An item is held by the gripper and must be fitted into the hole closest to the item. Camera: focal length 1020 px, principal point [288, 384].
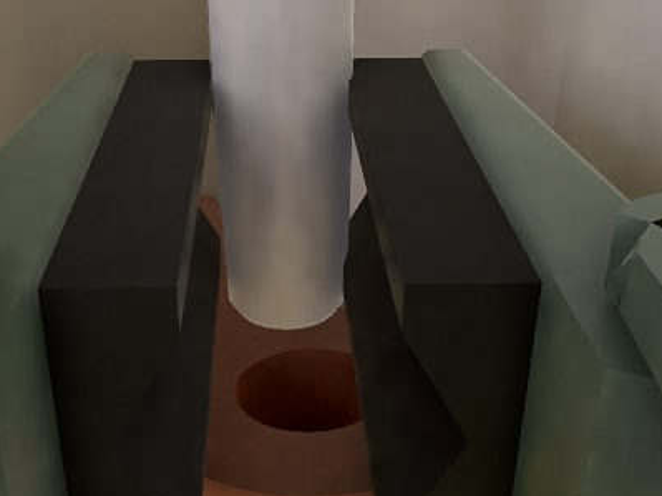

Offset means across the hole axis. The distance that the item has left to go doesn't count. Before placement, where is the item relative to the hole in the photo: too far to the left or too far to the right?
It's too far to the left.

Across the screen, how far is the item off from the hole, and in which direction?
2 mm to the left

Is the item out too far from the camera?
No
